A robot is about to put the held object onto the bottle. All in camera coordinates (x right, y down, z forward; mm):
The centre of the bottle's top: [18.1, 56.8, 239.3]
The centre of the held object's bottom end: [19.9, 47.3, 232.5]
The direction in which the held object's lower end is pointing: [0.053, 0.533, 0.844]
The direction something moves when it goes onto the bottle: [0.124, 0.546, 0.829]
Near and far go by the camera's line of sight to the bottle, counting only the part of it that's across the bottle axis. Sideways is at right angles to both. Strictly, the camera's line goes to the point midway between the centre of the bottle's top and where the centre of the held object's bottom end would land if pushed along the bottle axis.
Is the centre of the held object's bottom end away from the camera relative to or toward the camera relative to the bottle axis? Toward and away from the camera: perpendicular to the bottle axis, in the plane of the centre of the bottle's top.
away
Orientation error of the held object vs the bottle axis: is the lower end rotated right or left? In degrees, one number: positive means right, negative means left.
-4
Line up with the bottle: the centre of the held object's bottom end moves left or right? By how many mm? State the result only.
left, 4 mm
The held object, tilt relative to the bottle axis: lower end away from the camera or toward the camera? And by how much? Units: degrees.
away, 2°
